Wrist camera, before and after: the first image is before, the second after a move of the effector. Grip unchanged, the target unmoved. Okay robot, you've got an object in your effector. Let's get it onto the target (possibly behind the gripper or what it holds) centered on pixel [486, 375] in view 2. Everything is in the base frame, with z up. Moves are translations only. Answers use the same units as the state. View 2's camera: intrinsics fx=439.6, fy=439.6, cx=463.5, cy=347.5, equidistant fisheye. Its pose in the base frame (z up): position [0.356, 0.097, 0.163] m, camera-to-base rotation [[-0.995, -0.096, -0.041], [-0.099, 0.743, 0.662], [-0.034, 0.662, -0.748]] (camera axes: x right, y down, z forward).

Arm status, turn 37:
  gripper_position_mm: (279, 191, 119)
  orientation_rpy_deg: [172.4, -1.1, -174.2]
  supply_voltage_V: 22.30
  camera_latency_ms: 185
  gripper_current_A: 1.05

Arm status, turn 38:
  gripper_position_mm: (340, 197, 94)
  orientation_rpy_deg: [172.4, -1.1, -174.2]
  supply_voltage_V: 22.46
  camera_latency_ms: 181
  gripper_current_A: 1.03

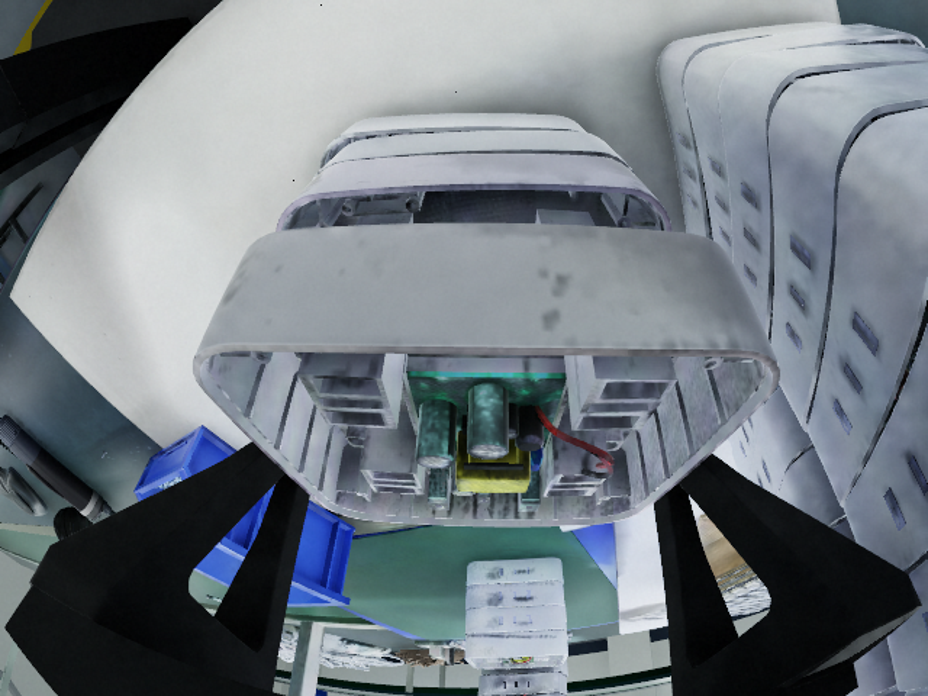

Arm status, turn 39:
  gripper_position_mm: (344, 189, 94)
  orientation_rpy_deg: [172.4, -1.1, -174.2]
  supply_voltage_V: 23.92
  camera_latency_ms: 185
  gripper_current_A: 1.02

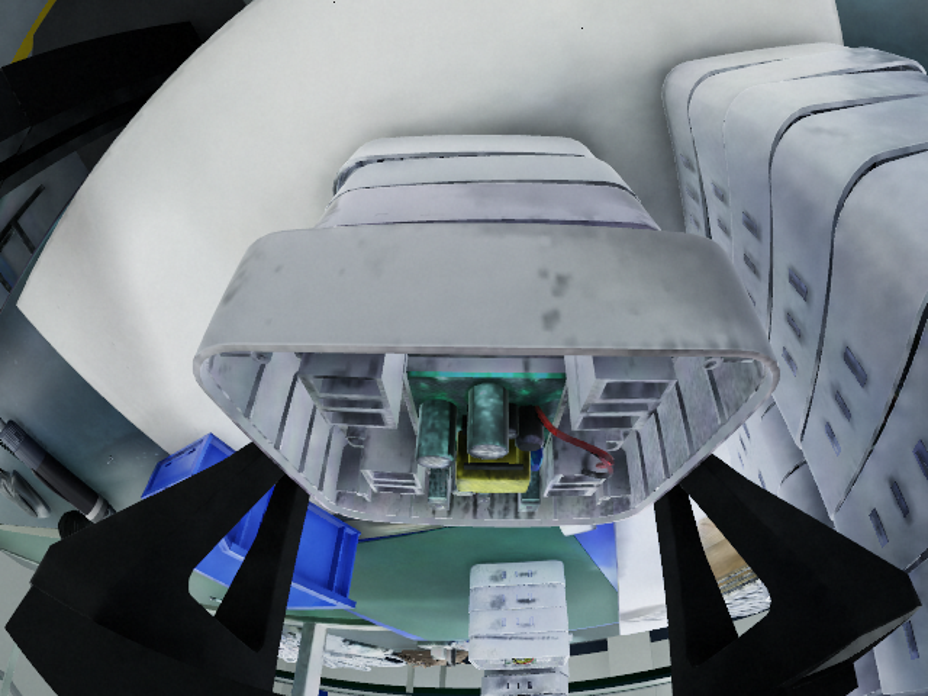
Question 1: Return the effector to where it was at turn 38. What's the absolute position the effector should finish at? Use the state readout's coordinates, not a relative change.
(340, 197, 94)
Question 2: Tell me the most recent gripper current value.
1.02 A
